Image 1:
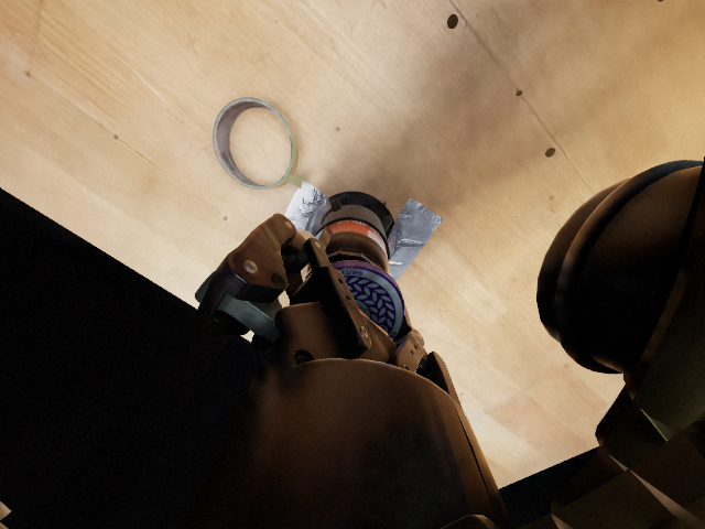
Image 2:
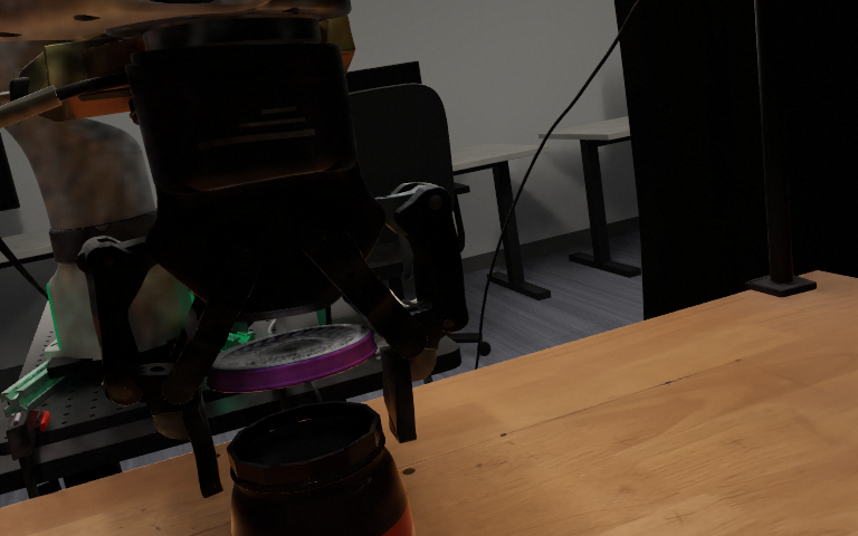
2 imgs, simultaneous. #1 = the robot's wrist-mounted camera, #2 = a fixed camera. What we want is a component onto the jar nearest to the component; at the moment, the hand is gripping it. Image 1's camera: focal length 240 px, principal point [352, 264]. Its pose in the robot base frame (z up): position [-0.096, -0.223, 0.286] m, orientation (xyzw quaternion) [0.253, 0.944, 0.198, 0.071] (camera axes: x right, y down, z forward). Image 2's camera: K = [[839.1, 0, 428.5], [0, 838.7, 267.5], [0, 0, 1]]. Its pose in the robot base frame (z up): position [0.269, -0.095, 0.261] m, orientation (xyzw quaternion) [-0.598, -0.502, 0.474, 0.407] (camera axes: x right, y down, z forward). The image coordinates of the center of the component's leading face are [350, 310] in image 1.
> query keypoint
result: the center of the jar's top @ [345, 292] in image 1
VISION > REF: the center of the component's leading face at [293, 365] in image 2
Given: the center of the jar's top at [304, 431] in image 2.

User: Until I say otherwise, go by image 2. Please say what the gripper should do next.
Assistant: Swing the component's back end 5° toward the camera, pivoting on its leading end. Move the component 1.2 mm left and 5.3 mm toward the camera. Then slide it straight on.
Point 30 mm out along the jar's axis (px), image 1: [341, 317]
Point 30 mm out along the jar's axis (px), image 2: [289, 359]
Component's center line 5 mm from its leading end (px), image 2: [291, 352]
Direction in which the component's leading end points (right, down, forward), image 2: [0.17, 0.98, 0.14]
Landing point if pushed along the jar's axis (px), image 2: [306, 425]
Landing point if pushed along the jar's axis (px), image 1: [351, 289]
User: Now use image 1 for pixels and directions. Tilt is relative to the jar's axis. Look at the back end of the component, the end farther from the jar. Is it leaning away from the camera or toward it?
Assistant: Toward it
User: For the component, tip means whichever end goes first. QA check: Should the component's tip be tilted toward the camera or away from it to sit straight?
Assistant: The tip should be tilted 3° toward the camera.
